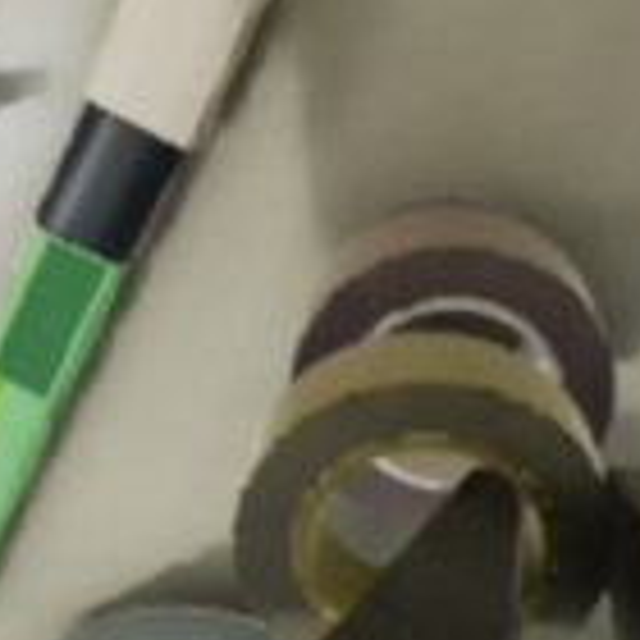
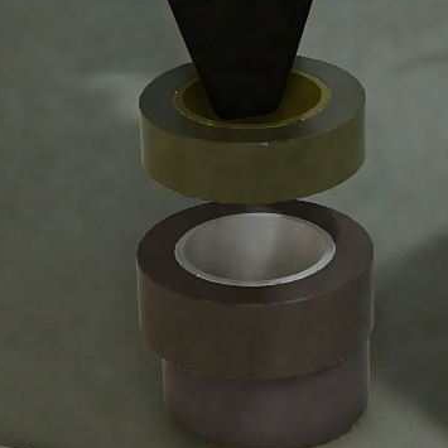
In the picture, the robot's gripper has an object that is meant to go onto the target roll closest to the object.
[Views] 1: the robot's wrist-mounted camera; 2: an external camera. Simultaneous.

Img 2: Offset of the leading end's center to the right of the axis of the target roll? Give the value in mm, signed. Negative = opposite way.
0.4
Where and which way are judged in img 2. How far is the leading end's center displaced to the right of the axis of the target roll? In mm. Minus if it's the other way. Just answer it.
0.4
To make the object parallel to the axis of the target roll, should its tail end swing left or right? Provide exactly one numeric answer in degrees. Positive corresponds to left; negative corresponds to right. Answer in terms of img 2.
0
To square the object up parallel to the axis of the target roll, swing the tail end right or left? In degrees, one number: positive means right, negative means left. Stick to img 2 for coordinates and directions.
0
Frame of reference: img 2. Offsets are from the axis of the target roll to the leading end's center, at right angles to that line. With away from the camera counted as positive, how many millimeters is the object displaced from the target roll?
-3.7 mm
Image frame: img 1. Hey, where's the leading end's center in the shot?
[423, 488]
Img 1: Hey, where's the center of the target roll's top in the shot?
[452, 398]
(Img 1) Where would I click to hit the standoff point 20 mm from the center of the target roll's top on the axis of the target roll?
[458, 490]
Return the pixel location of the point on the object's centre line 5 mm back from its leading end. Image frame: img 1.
[424, 515]
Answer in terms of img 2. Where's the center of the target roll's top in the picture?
[254, 247]
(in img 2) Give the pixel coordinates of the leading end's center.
[254, 156]
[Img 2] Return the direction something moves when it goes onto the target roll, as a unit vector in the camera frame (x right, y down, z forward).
[0.01, 0.89, 0.46]
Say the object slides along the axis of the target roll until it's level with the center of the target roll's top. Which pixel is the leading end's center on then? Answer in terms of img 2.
[257, 257]
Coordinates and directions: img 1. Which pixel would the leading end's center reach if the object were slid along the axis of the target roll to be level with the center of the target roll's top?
[422, 400]
